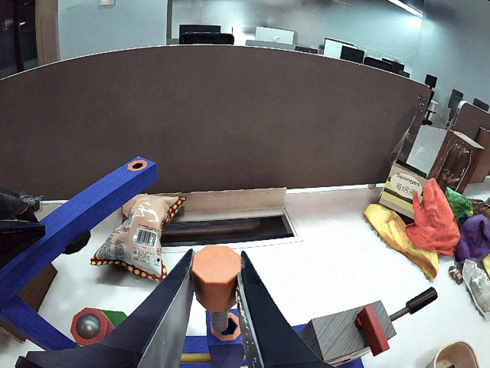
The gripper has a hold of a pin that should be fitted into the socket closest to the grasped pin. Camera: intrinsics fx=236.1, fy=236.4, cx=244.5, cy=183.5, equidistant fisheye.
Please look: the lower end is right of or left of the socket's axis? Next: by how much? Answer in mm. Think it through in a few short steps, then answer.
Lower end at (219, 327), socket at (226, 326)
Gap along the axis ≈ 4.0 mm
Pushed straight in, it lands at (219, 329)
Its miss has a component of 6.6 px left
Scale that way ≈ 1.56 px/mm
Offset = 6.6 / 1.56 = 4.2 mm
=> left, 4.2 mm
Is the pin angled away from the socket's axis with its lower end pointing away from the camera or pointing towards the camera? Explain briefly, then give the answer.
Lower end at (219, 327)
50 mm back along its center line: (217, 288)
If it were straight, that would be at (218, 291)
The difference has a component of 3.4 px away from the camera
At about 1.86 px/mm, that's 3.4 / 1.86 = 1.8 mm
Its upper end leans asin(1.8 / 50) = 2° that way, so its lower end points towards the camera
=> towards
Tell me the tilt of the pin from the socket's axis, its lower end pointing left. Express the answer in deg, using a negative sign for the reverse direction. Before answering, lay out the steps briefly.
Lower end at (219, 327)
50 mm back along its center line: (217, 288)
If it were straight, that would be at (218, 291)
The difference has a component of 1.0 px left
At about 2.19 px/mm, that's 1.0 / 2.19 = 0.5 mm
Its upper end leans asin(0.5 / 50) = 1° that way, so its lower end points right
=> -1
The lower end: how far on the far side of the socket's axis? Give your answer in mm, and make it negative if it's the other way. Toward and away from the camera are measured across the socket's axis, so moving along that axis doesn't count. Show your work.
Lower end at (219, 327), socket at (226, 326)
Gap along the axis ≈ 4.0 mm
Pushed straight in, it lands at (219, 329)
Its miss has a component of 3.5 px towards the camera
Scale that way ≈ 1.38 px/mm
Offset = 3.5 / 1.38 = 2.5 mm
=> -2.5
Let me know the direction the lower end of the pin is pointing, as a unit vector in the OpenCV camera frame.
[-0.06, 0.83, 0.55]
